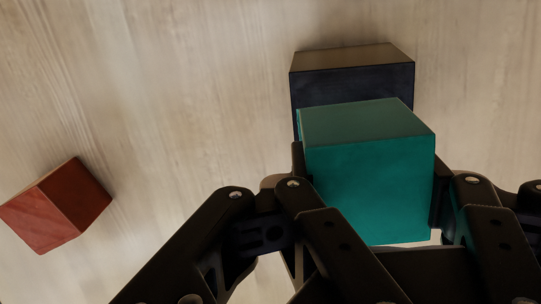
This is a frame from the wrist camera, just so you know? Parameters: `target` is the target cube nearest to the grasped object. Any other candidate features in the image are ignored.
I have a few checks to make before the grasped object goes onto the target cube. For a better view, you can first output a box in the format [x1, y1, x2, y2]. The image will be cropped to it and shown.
[200, 0, 470, 270]
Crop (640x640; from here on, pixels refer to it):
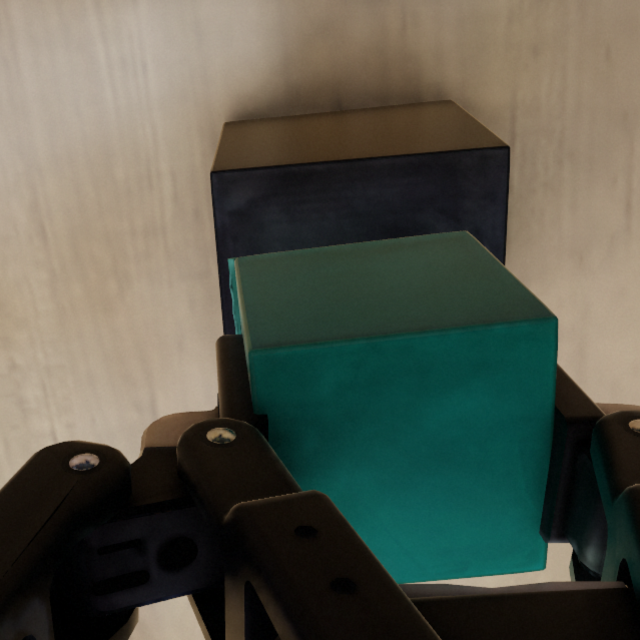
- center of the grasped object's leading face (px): (350, 351)
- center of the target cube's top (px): (359, 298)
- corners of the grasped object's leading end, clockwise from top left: (224, 256), (467, 227), (466, 437), (247, 460)
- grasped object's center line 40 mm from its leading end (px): (393, 452)
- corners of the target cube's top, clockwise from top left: (208, 170), (513, 144), (499, 415), (230, 427)
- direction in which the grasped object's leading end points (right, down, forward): [0.02, -0.41, 0.91]
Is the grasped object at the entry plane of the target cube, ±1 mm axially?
no
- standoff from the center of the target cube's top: 37 mm
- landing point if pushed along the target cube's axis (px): (337, 286)
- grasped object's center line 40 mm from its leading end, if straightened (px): (372, 455)
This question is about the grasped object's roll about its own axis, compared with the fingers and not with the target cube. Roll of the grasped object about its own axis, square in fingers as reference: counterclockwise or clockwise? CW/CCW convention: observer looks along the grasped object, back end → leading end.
counterclockwise
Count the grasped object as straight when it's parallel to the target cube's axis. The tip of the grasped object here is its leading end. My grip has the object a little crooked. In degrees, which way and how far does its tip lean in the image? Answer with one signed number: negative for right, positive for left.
5°
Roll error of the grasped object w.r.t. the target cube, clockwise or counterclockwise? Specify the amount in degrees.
counterclockwise, 1°
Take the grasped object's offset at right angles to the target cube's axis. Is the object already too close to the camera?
Yes
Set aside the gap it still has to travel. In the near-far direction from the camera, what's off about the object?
It's too near the camera.
